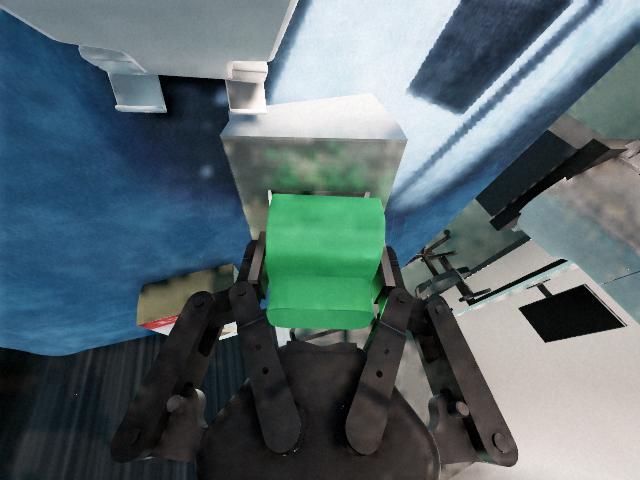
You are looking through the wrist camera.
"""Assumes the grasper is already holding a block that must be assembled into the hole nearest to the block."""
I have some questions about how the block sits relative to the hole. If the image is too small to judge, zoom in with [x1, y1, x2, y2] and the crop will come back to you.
[200, 110, 430, 340]
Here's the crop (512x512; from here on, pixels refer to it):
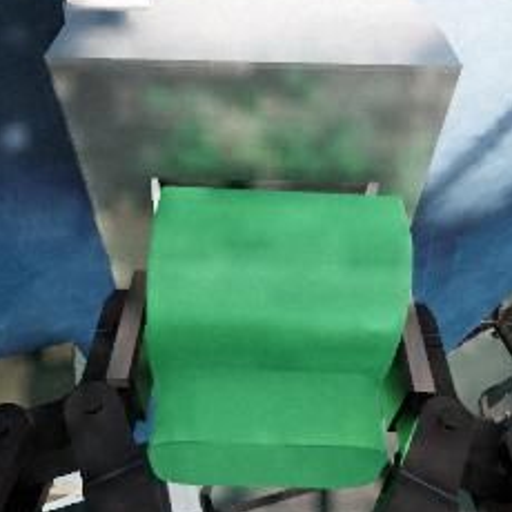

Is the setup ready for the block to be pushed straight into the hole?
No. Move the block 0.0037 m left and 0.0045 m away from the camera. Then slide it straight in.

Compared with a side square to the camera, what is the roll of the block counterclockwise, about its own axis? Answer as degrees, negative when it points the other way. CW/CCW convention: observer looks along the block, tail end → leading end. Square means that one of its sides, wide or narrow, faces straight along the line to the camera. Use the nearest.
-3
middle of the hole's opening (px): x=259, y=257
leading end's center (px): x=270, y=268
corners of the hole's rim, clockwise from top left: x=140, y=178, x=379, y=182, x=346, y=316, x=168, y=314
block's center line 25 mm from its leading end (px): x=270, y=332
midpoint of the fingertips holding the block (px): x=270, y=298
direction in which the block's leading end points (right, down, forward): [0.01, -0.76, 0.65]
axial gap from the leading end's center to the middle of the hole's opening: 0.0092 m
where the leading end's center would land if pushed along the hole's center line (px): x=270, y=247
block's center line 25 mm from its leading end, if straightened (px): x=271, y=332
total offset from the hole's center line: 0.0058 m
